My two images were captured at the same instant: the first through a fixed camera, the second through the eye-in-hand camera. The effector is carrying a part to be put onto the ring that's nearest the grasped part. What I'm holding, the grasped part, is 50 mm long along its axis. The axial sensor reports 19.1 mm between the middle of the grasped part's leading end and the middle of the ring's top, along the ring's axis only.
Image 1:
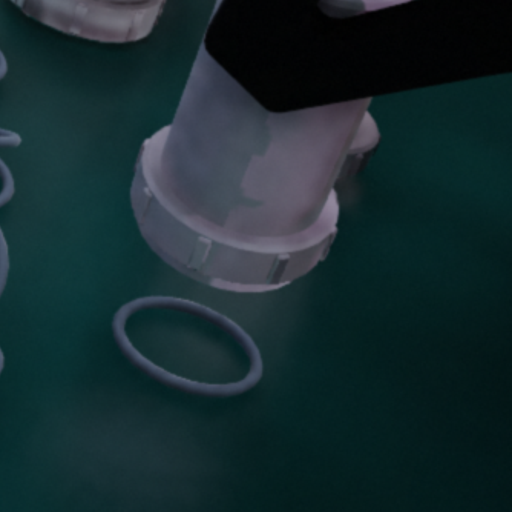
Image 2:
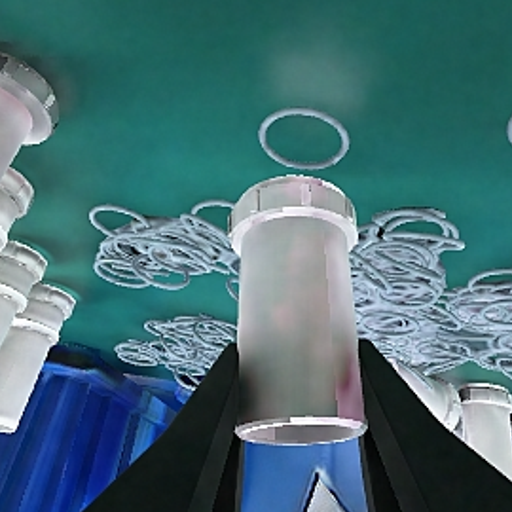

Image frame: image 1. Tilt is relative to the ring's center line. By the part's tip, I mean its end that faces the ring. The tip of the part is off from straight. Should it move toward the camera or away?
toward
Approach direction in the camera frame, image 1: [-0.27, 0.79, 0.55]
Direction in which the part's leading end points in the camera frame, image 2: [-0.02, -0.80, 0.60]
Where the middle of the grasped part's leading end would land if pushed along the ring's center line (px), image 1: (179, 336)
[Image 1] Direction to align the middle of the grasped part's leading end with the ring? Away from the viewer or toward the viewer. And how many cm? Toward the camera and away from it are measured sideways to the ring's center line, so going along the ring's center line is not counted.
0.02 cm toward
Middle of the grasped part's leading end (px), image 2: (292, 205)
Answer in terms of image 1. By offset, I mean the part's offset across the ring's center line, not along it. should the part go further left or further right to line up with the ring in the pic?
further right
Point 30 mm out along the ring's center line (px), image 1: (256, 176)
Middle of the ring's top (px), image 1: (189, 341)
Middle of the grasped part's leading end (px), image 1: (220, 233)
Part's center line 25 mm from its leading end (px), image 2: (296, 303)
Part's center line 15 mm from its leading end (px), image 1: (251, 155)
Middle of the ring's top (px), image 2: (302, 142)
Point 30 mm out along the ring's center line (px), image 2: (287, 241)
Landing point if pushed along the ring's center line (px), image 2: (301, 146)
